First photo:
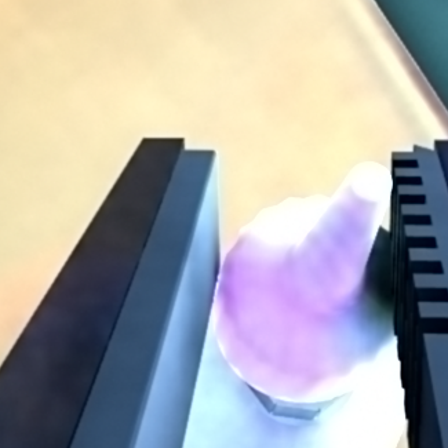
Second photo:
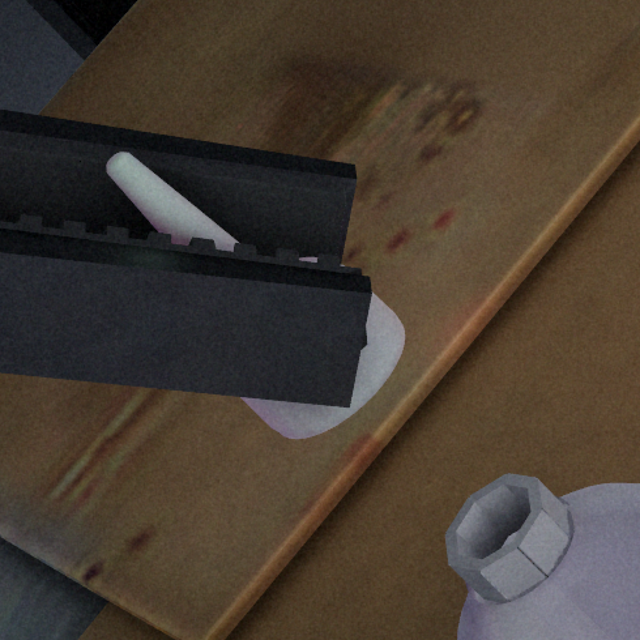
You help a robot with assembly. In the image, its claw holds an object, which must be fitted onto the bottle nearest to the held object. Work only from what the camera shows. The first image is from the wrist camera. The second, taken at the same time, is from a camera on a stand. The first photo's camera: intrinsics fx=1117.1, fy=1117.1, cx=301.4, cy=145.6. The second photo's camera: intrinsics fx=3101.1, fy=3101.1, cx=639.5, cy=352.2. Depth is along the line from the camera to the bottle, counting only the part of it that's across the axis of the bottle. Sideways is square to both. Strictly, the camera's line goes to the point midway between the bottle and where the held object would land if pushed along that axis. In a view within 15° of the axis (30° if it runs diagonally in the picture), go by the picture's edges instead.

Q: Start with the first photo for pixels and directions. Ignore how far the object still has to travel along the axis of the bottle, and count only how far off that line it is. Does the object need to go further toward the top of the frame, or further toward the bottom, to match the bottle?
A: Further toward the top

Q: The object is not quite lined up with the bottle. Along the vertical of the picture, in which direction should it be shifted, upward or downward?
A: Upward

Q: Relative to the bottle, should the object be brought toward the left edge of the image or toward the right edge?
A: It should be brought toward the right edge.
